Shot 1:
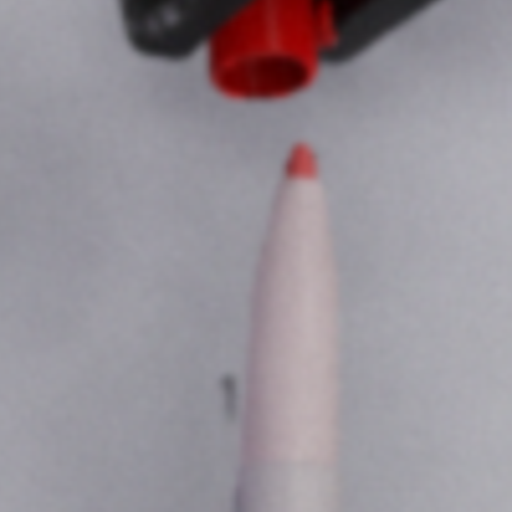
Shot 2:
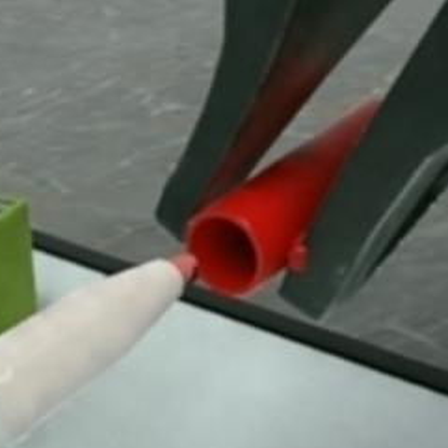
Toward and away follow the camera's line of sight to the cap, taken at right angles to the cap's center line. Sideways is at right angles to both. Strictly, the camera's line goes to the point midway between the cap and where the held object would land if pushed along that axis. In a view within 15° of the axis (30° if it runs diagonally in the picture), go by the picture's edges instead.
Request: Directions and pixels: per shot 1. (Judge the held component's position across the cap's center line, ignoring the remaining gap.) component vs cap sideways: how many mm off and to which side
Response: 3 mm, right
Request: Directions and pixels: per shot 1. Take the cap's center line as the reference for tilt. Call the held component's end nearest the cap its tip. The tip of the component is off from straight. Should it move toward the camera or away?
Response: away
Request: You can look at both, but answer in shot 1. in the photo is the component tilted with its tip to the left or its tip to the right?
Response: right
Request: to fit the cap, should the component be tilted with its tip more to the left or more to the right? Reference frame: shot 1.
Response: left
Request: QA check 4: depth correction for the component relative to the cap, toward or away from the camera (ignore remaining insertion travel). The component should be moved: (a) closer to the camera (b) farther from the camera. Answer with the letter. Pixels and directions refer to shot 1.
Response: b
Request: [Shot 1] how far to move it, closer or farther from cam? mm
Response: farther, 4 mm
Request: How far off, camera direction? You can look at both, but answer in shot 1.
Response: 4 mm too close to the camera.
